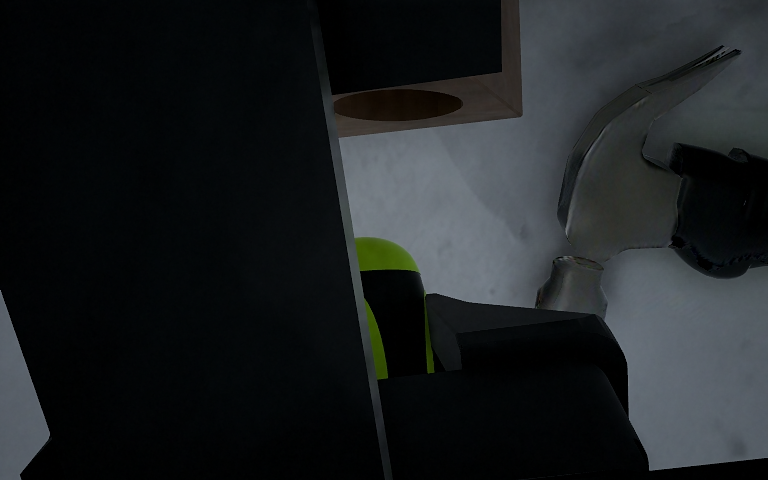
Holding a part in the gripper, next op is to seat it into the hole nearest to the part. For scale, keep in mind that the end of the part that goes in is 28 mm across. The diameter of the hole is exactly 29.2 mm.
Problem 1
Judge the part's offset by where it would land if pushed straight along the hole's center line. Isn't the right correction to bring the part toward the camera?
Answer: Yes

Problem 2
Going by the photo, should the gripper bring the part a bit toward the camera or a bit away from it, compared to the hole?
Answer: A bit toward the camera, 4.0 mm.

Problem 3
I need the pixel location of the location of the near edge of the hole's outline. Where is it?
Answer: (398, 89)

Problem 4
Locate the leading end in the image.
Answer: (359, 238)

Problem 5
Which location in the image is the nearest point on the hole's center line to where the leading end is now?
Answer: (399, 236)

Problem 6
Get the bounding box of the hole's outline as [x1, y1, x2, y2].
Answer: [330, 89, 462, 121]

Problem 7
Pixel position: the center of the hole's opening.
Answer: (396, 106)

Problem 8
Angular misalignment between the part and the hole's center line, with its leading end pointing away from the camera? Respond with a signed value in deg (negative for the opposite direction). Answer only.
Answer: 7.7

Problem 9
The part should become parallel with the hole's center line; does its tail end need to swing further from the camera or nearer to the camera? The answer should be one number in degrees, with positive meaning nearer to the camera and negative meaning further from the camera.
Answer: -7.7

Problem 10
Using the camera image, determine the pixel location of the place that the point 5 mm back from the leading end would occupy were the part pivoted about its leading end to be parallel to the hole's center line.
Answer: (359, 260)

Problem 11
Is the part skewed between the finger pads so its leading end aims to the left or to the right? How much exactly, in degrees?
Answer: right, 1.2 degrees

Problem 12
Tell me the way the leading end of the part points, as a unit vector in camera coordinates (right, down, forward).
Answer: [-0.10, -0.98, 0.20]

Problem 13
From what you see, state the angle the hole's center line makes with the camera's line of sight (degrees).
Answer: 76.4 degrees

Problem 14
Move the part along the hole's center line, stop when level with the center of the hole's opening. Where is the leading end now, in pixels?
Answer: (356, 111)

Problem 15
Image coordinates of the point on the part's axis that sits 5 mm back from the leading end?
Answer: (361, 260)
